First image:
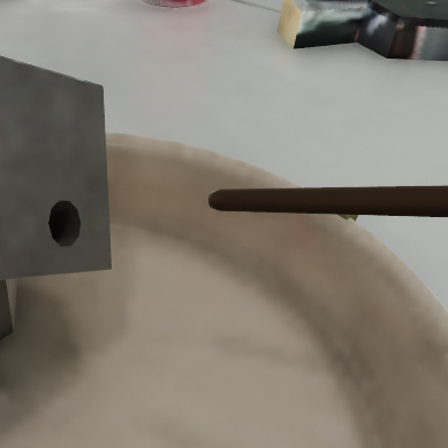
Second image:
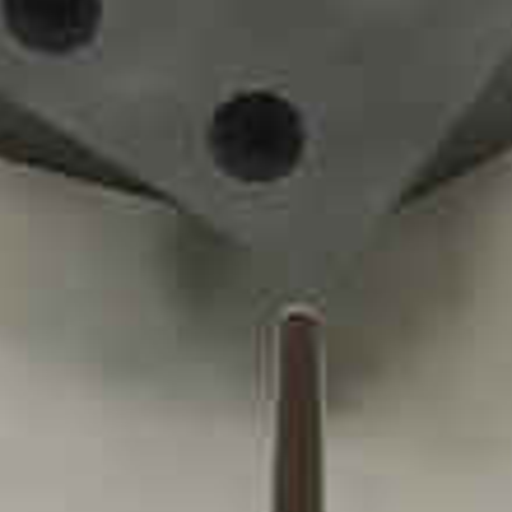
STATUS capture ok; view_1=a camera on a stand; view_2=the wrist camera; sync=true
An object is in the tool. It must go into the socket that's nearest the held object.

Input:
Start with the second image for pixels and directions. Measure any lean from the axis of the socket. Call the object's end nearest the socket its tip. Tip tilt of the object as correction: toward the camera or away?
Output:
As correction, the tip should be tilted 7° away from the camera.
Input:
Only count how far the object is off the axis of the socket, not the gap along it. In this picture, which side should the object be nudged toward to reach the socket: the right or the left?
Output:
It should be nudged toward the left.
